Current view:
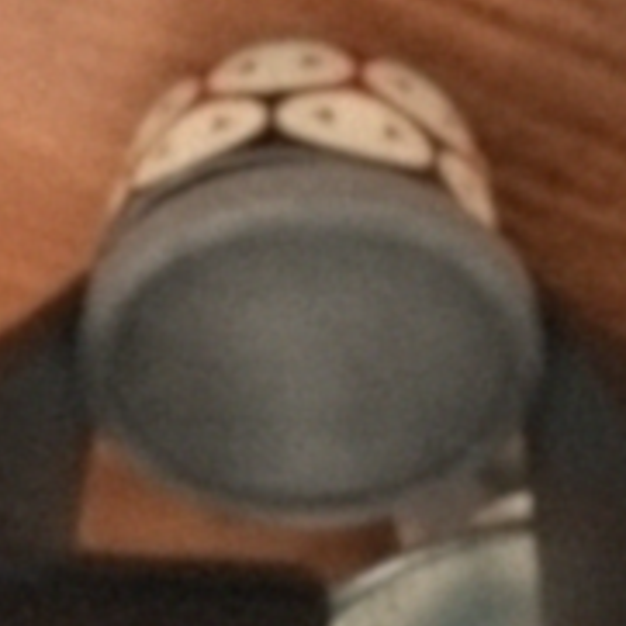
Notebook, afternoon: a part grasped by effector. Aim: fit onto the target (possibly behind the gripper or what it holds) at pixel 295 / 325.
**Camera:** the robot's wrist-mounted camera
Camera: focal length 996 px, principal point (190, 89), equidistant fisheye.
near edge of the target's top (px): (305, 145)

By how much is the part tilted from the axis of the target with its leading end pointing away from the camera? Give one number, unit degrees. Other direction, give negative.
0
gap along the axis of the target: 2.5 mm

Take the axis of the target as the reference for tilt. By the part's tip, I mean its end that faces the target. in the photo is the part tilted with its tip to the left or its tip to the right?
left
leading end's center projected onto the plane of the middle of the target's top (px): (310, 336)
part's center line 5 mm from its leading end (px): (309, 371)
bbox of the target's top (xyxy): [87, 147, 507, 459]

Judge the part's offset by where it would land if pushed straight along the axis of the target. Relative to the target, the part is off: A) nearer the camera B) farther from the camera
B

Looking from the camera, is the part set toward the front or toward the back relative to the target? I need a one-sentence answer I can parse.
It is set toward the back.
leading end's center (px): (309, 347)
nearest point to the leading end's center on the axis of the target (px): (294, 336)
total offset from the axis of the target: 3.2 mm
